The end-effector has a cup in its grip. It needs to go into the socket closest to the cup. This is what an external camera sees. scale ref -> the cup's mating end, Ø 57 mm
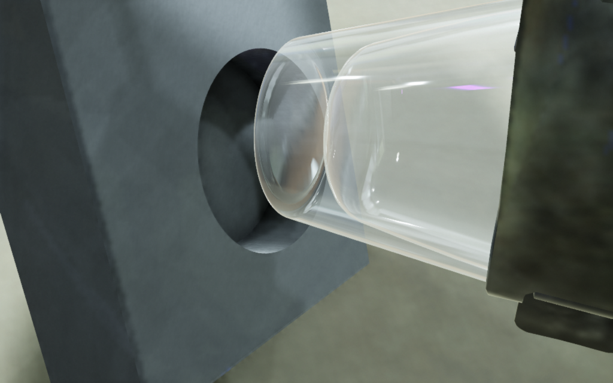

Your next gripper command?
Swing the cup's back end 6° up in the image and 10° toward the camera, pivoting on its leading end. Move the cup 6.1 mm down in the image and 1.4 mm toward the camera. Then push it straight in.
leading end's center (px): (296, 128)
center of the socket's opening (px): (270, 151)
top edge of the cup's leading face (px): (301, 37)
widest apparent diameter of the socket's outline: 204 px
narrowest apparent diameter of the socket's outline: 130 px
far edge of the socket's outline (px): (327, 147)
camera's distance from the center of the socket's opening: 20.5 cm
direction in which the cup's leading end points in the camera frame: [-0.90, -0.10, 0.43]
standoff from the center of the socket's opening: 8.9 mm
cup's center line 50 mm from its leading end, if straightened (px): (463, 118)
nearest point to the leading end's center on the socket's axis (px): (294, 150)
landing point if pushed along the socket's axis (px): (272, 130)
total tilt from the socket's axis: 12°
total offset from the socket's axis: 6.3 mm
